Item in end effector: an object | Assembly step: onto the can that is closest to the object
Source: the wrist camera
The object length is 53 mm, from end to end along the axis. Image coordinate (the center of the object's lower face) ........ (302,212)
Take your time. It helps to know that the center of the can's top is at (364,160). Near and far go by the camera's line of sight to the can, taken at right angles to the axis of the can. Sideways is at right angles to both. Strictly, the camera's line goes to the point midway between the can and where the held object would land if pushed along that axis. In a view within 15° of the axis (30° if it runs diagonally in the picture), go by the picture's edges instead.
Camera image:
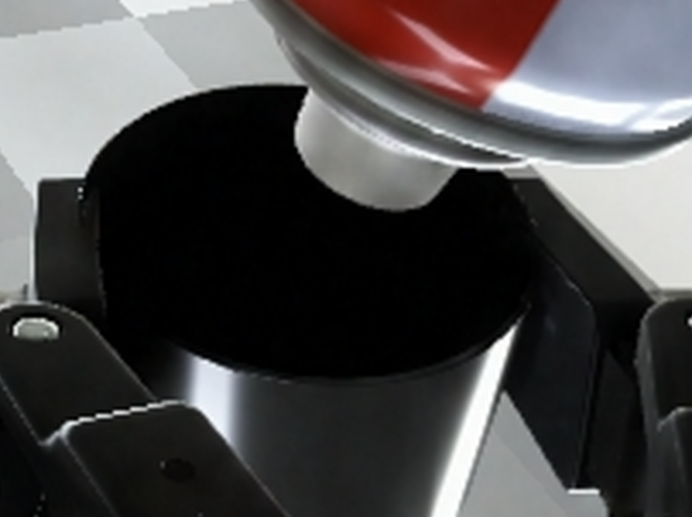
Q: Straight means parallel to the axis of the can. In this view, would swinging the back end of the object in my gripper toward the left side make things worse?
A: No
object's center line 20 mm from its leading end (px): (284,331)
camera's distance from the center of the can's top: 14.8 cm
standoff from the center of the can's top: 11.4 mm
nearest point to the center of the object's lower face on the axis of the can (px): (325,230)
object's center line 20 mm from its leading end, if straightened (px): (244,321)
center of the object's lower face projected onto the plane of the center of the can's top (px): (340,142)
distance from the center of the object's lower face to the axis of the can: 3.4 mm
